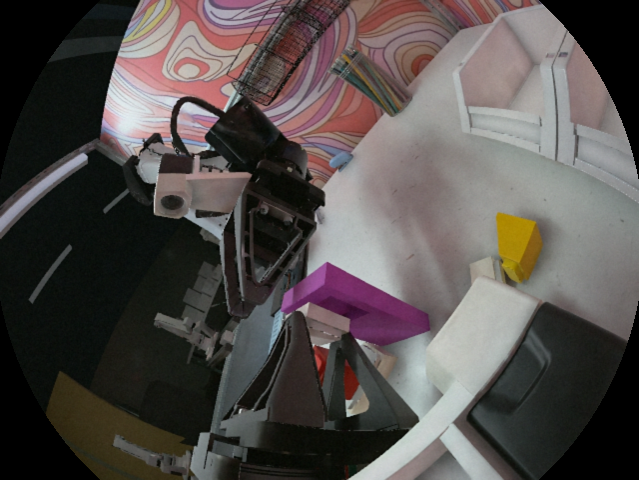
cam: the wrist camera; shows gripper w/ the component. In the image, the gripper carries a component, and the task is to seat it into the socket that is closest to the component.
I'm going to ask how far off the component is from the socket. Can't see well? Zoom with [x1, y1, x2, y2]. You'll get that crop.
[250, 250, 430, 430]
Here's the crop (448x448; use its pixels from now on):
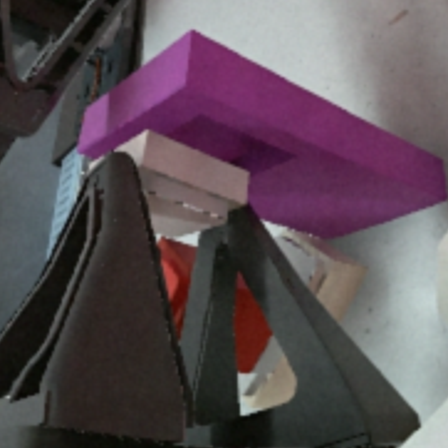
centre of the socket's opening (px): [212, 156]
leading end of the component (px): [166, 168]
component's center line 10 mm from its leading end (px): [161, 202]
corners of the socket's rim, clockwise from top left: [129, 153], [201, 114], [298, 156], [220, 188]
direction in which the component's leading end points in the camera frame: [0.14, -0.71, 0.69]
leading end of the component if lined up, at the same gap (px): [211, 172]
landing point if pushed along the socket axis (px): [168, 153]
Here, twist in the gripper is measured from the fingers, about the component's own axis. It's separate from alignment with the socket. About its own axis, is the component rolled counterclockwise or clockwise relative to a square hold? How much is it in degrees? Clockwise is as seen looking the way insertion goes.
clockwise, 1°
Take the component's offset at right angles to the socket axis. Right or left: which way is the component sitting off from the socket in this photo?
left
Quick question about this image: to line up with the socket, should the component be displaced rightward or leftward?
It should be displaced rightward.
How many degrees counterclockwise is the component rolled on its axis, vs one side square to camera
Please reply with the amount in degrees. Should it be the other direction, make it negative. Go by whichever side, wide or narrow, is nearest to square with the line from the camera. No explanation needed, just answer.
-30
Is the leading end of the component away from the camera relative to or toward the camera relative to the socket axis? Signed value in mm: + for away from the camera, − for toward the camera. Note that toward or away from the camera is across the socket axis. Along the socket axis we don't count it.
0.9
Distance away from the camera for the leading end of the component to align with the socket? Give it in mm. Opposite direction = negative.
-0.9
